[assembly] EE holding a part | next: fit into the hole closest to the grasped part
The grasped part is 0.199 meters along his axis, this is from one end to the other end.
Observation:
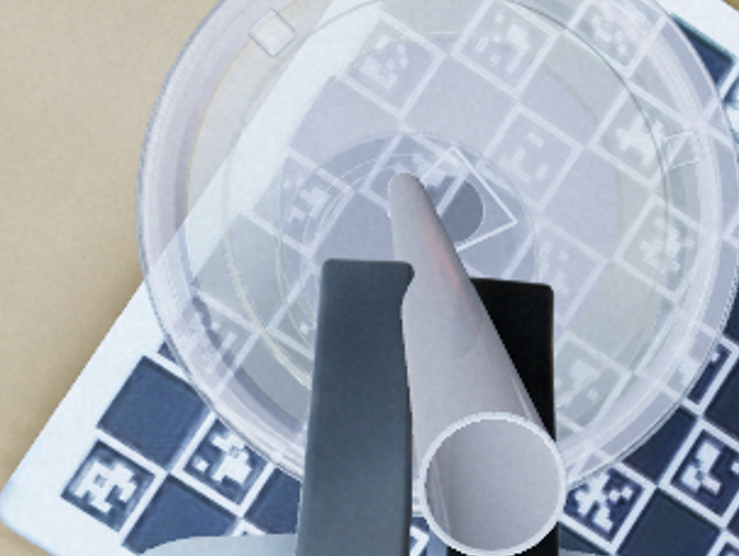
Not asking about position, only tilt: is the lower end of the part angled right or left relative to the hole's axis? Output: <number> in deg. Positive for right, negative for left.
+0.5

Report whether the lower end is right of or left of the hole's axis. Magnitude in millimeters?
Left, 8.4 mm

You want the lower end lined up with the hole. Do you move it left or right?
Right

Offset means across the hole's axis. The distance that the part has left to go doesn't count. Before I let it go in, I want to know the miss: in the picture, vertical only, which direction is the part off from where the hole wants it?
Up

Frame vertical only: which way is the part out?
Toward the top

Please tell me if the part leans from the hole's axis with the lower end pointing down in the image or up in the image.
Up

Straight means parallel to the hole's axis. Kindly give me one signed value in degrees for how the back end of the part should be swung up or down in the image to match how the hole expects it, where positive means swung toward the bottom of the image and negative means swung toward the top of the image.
-9.8°

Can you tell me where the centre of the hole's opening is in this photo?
[456, 203]

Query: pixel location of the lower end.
[406, 190]

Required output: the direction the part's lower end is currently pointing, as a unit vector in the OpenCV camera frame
[-0.11, -0.16, 0.98]

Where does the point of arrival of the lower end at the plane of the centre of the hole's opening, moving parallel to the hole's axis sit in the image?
[405, 191]

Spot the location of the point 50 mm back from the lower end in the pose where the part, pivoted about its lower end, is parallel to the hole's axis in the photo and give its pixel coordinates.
[416, 148]
